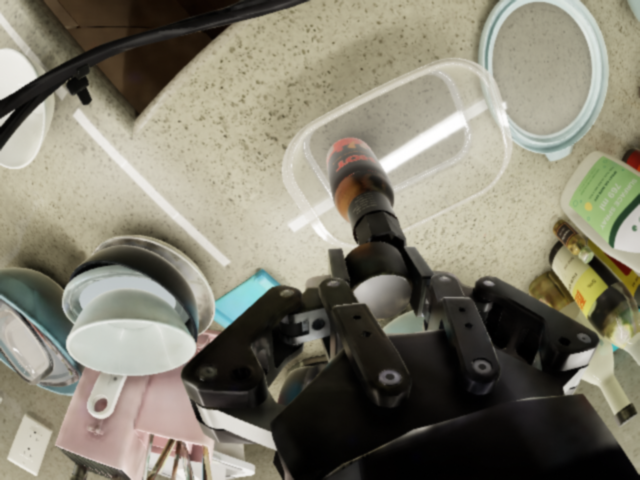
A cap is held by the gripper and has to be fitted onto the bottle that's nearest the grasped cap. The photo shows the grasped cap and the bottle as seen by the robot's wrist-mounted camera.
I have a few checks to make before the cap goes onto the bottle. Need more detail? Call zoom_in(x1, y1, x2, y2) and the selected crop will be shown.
zoom_in(320, 200, 440, 320)
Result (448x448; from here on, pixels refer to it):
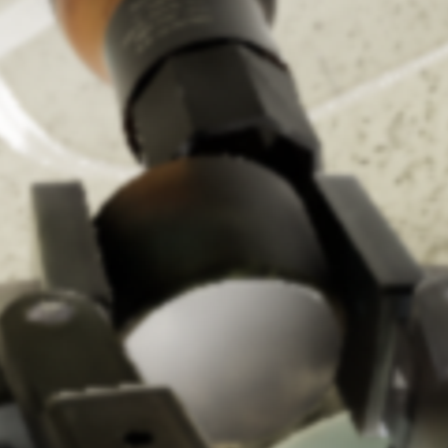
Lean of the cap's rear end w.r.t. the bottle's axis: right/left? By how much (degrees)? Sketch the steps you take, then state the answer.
Leading end at (195, 249)
20 mm back along its center line: (220, 344)
If it were straight, that would be at (221, 344)
The difference has a component of 0.9 px left
At about 7.55 px/mm, that's 0.9 / 7.55 = 0.1 mm
Its rear end leans asin(0.1 / 20) = 0° that way
Answer: 0 degrees
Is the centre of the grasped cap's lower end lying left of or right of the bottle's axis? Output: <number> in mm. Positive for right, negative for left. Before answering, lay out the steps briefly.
Leading end at (195, 249), bottle at (240, 194)
Gap along the axis ≈ 9.4 mm
Pushed straight on, it lands at (184, 210)
Its miss has a component of 58.4 px left
Scale that way ≈ 6.6 px/mm
Offset = 58.4 / 6.6 = 8.8 mm
Answer: -8.8
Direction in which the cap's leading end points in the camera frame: [-0.04, -0.56, 0.83]
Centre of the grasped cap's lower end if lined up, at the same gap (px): (254, 233)
